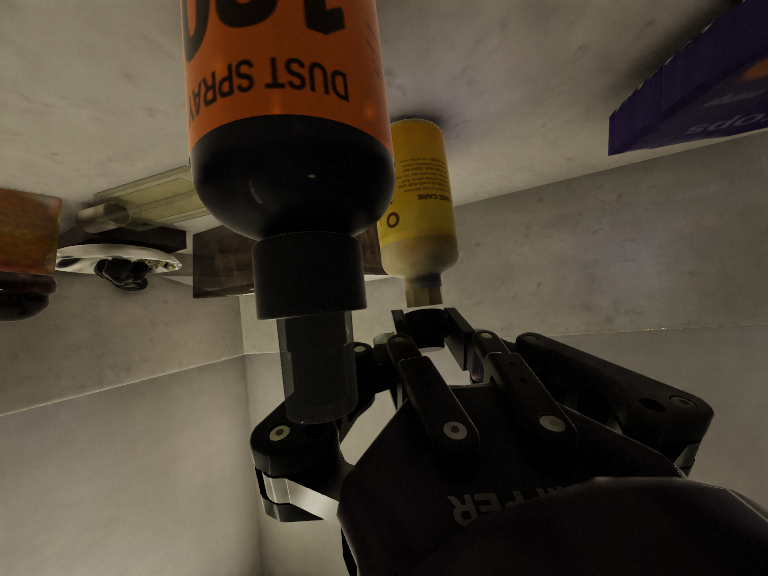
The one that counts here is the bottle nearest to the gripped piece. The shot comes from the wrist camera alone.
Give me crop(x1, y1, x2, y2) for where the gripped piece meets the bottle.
crop(360, 270, 460, 370)
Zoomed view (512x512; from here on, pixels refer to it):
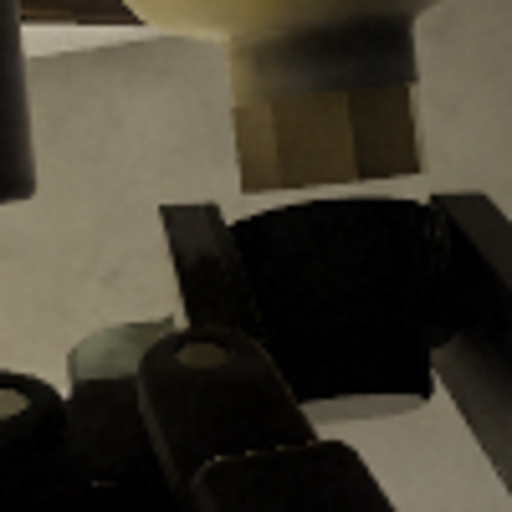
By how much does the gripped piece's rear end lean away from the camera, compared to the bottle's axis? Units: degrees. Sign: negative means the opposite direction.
-19
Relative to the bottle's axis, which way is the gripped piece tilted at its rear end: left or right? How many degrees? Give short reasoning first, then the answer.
Leading end at (326, 232)
20 mm back along its center line: (349, 404)
If it were straight, that would be at (348, 404)
The difference has a component of 1.4 px right
At about 8.85 px/mm, that's 1.4 / 8.85 = 0.2 mm
Its rear end leans asin(0.2 / 20) = 1° that way, so its leading end points left
=> right, 1°
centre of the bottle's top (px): (335, 183)
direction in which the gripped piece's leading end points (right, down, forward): [-0.07, -0.92, 0.38]
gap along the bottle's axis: 5.6 mm
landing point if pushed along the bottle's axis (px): (320, 184)
